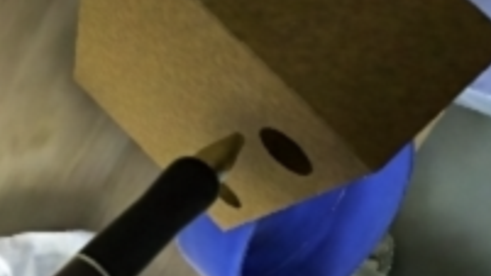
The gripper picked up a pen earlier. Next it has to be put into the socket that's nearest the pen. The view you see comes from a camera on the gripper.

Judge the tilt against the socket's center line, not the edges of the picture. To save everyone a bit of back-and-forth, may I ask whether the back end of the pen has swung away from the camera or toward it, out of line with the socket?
Toward
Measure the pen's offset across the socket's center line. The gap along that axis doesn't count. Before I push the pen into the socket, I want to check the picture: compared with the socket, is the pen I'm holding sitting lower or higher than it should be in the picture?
higher
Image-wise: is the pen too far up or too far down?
Too far up
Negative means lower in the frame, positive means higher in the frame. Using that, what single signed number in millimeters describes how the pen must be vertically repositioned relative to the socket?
-8.8 mm
